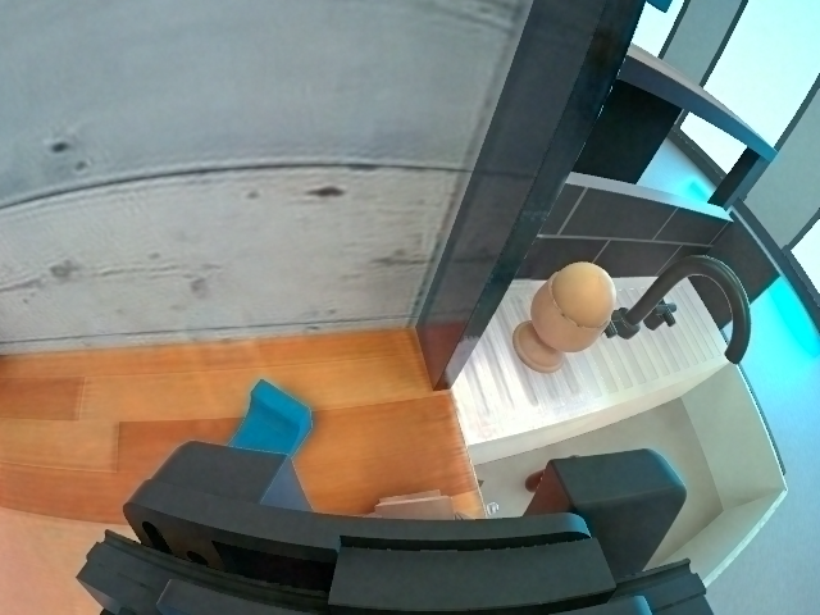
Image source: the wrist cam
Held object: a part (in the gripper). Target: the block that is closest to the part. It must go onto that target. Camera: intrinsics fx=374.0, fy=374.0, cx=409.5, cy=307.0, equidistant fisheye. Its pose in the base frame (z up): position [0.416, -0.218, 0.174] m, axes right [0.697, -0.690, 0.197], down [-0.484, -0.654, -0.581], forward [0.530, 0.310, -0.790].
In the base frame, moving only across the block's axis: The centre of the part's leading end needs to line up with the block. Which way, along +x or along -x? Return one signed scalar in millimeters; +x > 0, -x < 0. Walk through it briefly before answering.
Move right ≈ 0.4 mm, along [0.71, -0.70, 0.00]
Move down in the image ≈ -3.8 mm, along [-0.70, -0.71, 0.00]
x: 0.4 × 0.71 + -3.8 × -0.7 = 2.9 mm
Answer: +2.9
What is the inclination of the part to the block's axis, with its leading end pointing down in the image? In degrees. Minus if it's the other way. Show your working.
Leading end at (418, 529)
10 mm back along its center line: (418, 532)
If it were straight, that would be at (423, 528)
The difference has a component of 3.5 px down in the image
At about 2.22 px/mm, that's 3.5 / 2.22 = 1.6 mm
Its tail end leans asin(1.6 / 10) = 9° that way, so its leading end points up in the image
Answer: -9
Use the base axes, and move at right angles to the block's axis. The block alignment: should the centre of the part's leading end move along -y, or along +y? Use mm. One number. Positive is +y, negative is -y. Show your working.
Move right ≈ 0.4 mm, along [0.71, -0.70, 0.00]
Move down in the image ≈ -3.8 mm, along [-0.70, -0.71, 0.00]
y: 0.4 × -0.7 + -3.8 × -0.71 = 2.4 mm
Answer: +2.4
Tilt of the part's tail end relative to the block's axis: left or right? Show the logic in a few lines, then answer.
Leading end at (418, 529)
10 mm back along its center line: (418, 532)
If it were straight, that would be at (423, 528)
The difference has a component of 5.1 px left
At about 2.3 px/mm, that's 5.1 / 2.3 = 2.2 mm
Its tail end leans asin(2.2 / 10) = 13° that way, so its leading end points right
Answer: Left
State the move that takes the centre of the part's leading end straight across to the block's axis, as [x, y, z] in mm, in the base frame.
[2.9, 2.4, 0.0]
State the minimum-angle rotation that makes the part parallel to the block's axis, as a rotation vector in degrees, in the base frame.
[3, 16, 0]
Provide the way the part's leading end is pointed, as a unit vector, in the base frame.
[0.27, -0.05, -0.96]
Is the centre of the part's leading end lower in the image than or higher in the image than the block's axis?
Lower
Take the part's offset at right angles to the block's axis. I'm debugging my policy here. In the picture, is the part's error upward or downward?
Downward
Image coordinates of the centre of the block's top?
(415, 522)
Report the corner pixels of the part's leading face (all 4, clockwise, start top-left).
(382, 502), (446, 495), (454, 555), (389, 562)
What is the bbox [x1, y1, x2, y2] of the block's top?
[378, 488, 452, 557]
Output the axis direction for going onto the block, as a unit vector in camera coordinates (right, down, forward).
[-0.20, 0.58, 0.79]
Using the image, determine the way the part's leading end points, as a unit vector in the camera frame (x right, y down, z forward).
[0.03, 0.46, 0.89]
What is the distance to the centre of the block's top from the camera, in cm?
18.6 cm
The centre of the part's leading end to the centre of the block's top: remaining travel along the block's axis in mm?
Can't tell exactly when looking along the axis: probably 4 to 23 mm. A look from the side would settle it.
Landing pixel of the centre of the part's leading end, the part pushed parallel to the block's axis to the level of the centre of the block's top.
(414, 530)
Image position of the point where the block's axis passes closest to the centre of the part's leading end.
(418, 521)
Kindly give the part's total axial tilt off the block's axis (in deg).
16
